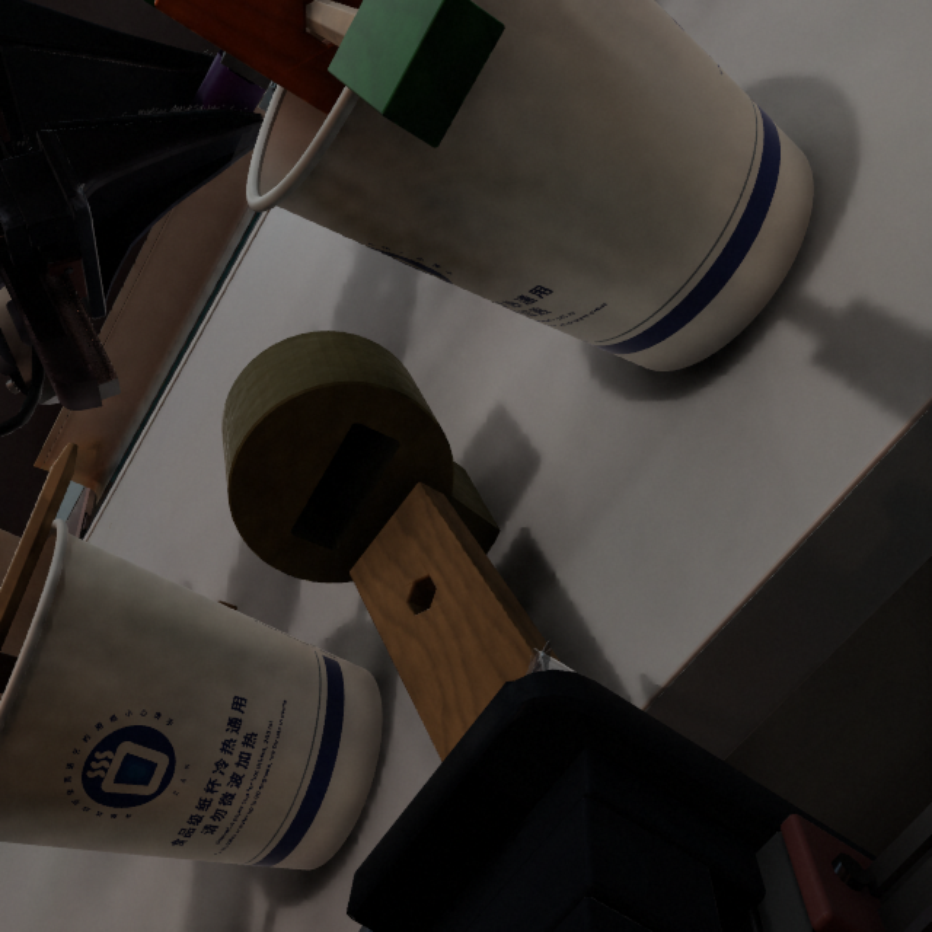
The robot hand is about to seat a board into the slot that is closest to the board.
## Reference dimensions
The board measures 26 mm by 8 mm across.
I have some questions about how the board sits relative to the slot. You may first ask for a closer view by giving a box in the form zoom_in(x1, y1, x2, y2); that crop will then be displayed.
zoom_in(210, 360, 600, 750)
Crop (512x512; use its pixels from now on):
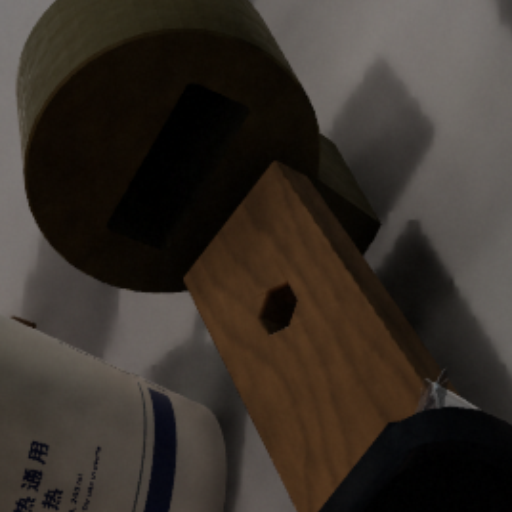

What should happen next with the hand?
Swing the board's back end 6 degrees left and 7 degrees to the near side, pivoting on its leading end. Twist it 7 degrees counterclockwise, as seen from its back end. Shift the board 7.1 mm left and 10.0 mm to the near side. Then slide it straight in.

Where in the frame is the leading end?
(244, 227)

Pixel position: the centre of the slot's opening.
(177, 168)

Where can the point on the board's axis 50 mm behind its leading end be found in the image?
(366, 435)

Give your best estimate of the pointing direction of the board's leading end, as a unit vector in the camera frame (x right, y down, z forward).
[-0.38, -0.51, 0.77]

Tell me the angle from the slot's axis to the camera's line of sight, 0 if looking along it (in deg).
29 degrees

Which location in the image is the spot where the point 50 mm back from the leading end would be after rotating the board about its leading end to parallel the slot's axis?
(319, 418)

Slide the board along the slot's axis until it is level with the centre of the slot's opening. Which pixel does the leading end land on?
(234, 203)

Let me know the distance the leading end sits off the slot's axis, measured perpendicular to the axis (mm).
12.3 mm
